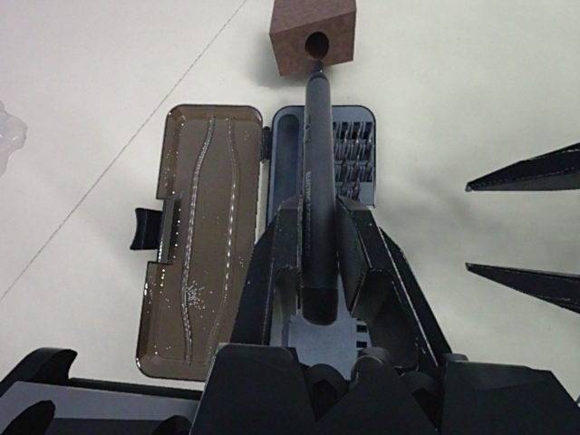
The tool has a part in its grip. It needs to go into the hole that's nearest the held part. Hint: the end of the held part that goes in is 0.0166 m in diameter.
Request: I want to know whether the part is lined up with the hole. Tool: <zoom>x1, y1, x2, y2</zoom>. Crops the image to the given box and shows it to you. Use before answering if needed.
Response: <zoom>230, 20, 370, 160</zoom>
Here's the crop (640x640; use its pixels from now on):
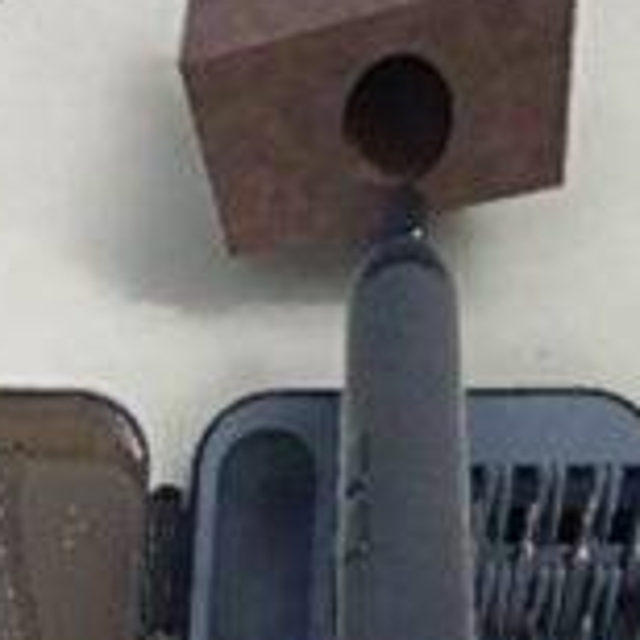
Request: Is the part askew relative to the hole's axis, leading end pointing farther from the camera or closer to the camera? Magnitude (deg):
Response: 0 degrees
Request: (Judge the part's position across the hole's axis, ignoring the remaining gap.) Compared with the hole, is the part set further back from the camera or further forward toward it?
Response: Further back
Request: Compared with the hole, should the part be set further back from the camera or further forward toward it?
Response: Further forward
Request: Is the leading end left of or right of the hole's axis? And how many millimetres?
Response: Right, 0.9 mm
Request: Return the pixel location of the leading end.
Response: [401, 210]
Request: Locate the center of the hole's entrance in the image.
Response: [397, 124]
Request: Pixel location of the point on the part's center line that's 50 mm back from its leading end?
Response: [403, 458]
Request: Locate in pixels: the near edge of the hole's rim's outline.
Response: [398, 53]
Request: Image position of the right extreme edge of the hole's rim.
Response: [455, 119]
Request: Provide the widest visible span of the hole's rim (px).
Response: 136 px
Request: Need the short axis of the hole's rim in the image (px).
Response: 110 px
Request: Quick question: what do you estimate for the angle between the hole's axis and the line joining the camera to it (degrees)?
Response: 28 degrees
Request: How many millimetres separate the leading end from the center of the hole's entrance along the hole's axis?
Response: 17.8 mm
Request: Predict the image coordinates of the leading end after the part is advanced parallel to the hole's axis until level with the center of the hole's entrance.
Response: [402, 136]
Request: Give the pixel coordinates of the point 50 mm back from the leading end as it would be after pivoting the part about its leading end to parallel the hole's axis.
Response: [397, 460]
